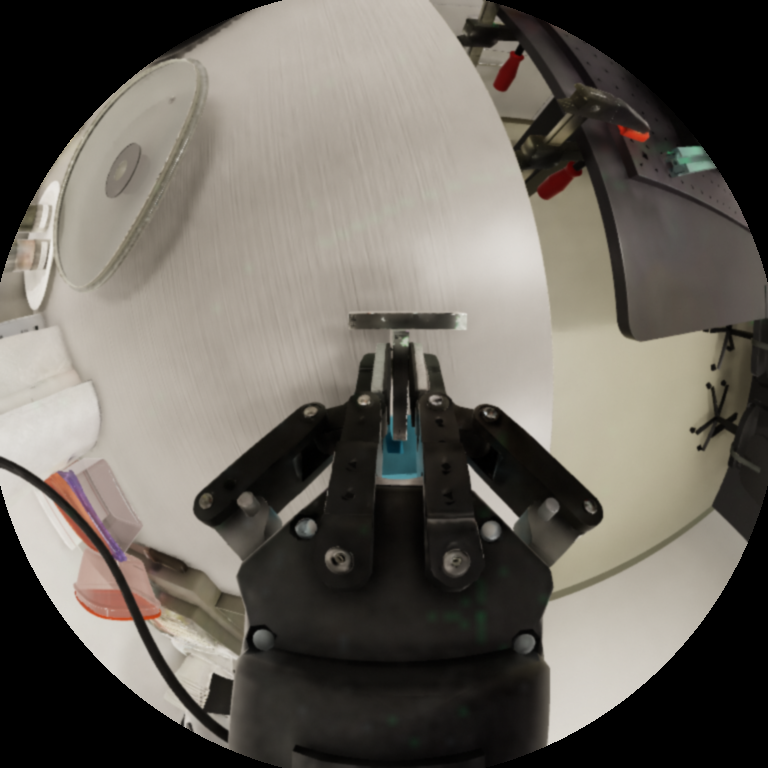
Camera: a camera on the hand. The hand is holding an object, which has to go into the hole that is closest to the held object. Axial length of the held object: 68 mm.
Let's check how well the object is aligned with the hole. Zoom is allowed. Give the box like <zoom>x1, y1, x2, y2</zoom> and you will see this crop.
<zoom>330, 350, 460, 480</zoom>
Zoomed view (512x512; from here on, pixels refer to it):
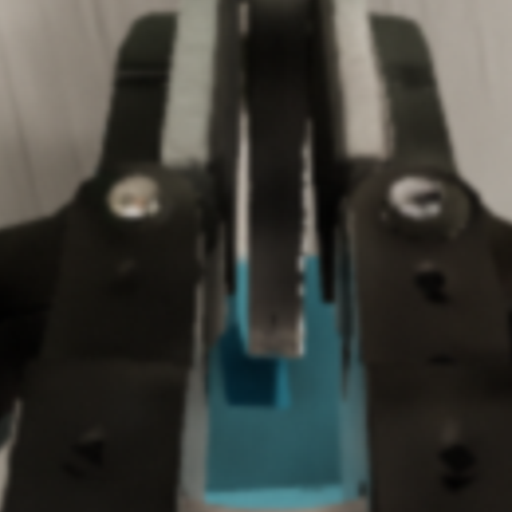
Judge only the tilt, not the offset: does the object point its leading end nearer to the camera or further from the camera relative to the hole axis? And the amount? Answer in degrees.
Nearer, 23°
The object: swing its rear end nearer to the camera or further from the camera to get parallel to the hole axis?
Nearer
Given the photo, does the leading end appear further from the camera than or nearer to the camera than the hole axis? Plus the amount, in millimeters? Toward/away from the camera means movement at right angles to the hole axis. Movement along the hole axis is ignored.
0 mm
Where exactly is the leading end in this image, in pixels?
(269, 335)
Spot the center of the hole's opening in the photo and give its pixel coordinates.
(252, 365)
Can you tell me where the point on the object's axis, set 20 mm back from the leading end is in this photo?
(270, 205)
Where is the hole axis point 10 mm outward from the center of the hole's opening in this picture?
(253, 323)
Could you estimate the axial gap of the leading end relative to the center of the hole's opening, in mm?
8 mm
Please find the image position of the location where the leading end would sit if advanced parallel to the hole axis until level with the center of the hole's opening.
(268, 366)
